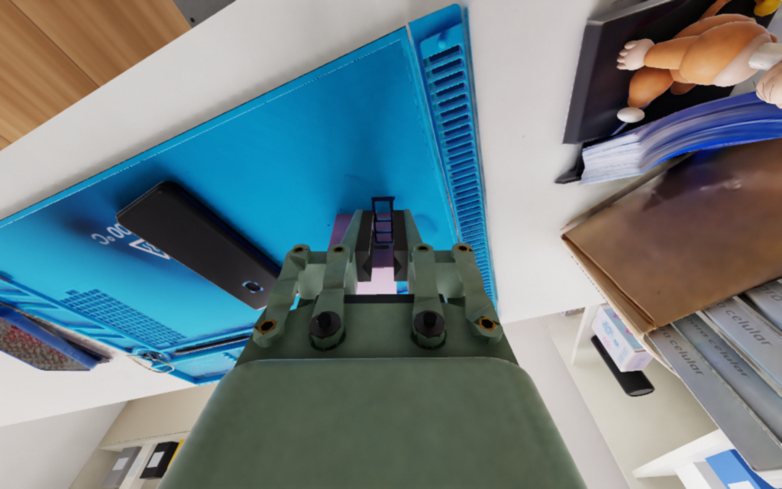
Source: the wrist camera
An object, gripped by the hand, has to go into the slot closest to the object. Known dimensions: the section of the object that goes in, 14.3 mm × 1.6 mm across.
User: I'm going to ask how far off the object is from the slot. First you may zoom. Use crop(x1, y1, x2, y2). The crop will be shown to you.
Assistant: crop(330, 180, 430, 280)
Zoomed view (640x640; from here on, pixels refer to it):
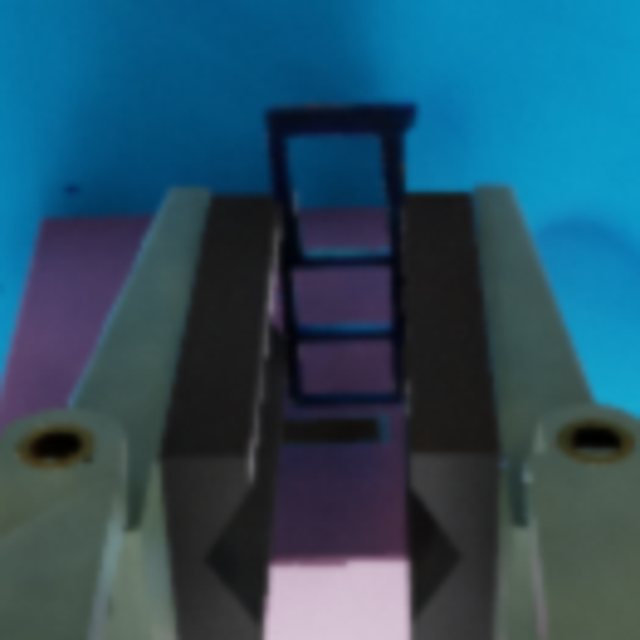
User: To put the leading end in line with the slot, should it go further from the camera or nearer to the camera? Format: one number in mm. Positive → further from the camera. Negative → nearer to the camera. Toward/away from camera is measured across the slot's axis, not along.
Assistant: 2.4
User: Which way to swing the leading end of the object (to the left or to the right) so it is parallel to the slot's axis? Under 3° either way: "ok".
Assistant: ok
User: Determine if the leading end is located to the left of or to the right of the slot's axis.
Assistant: Right
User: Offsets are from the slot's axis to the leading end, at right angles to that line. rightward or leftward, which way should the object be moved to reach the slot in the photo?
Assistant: leftward
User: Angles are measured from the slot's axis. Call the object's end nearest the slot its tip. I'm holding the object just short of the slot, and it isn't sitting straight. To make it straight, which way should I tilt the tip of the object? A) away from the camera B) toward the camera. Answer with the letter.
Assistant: A
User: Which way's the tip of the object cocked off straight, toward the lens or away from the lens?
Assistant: Toward
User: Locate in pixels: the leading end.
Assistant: (348, 403)
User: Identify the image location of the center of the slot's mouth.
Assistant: (308, 431)
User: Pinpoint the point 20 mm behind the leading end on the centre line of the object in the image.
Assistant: (339, 255)
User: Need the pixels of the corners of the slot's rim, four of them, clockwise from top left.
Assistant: (238, 421), (378, 416), (379, 441), (236, 446)
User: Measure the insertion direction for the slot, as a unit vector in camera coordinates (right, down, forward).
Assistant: [0.03, 0.75, 0.67]
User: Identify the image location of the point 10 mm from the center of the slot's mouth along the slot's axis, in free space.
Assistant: (303, 367)
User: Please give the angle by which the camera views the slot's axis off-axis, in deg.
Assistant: 47.7°
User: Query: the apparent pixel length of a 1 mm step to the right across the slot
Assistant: 8.3
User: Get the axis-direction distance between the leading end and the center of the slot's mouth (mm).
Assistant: 6.1 mm
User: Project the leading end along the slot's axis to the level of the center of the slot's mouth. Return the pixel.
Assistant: (351, 442)
